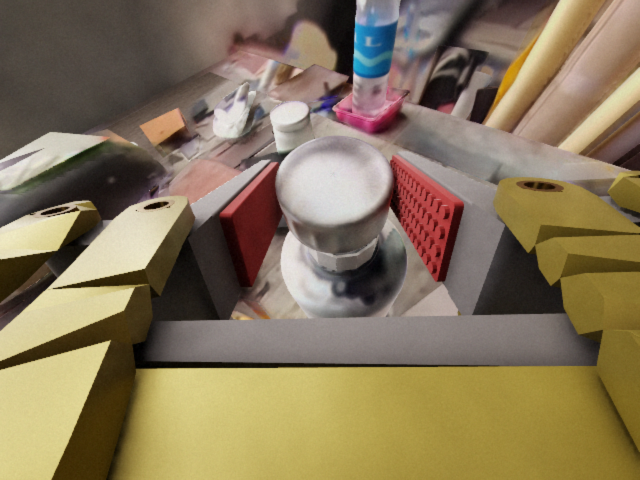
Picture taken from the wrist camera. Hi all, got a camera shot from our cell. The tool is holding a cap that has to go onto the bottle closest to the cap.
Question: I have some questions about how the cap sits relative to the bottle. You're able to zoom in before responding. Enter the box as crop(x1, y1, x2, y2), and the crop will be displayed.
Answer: crop(240, 150, 410, 320)
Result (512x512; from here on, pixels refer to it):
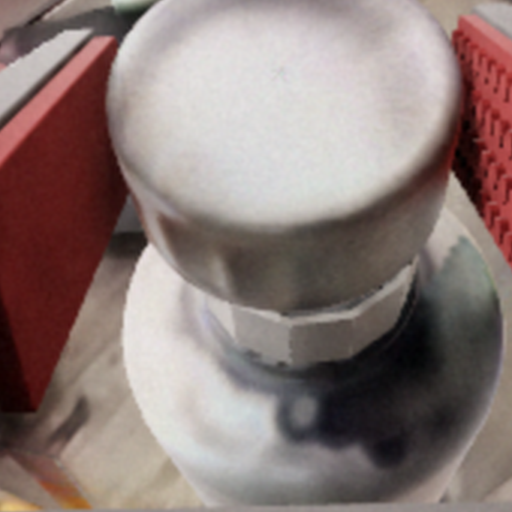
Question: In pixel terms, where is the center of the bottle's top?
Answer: (304, 222)
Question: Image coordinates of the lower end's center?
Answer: (287, 172)
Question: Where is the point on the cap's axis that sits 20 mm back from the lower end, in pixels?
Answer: (284, 85)
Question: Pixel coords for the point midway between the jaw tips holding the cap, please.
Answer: (284, 100)
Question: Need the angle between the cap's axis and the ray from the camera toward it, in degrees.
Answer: 35°
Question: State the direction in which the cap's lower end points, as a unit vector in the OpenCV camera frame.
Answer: [0.08, 0.45, 0.89]
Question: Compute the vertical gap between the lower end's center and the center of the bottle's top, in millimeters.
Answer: 19.0 mm
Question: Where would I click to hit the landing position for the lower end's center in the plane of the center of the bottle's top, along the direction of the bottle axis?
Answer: (291, 239)
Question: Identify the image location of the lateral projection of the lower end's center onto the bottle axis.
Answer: (303, 153)
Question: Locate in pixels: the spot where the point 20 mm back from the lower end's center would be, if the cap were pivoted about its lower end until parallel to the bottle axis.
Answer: (282, 75)
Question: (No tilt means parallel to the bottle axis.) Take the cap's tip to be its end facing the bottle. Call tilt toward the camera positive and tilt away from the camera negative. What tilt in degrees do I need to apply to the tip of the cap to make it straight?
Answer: +5°
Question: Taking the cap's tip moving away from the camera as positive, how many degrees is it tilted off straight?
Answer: 5°
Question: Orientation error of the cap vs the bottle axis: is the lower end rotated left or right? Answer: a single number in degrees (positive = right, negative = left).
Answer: -1
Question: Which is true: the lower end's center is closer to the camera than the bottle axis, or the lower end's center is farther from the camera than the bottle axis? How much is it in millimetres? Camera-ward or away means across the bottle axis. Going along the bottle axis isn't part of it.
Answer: Closer, 3.7 mm
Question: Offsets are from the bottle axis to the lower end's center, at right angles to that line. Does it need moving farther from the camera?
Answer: Yes.
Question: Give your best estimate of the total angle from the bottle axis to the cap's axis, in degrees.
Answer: 5°
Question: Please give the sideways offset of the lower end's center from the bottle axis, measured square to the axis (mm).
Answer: 4.5 mm
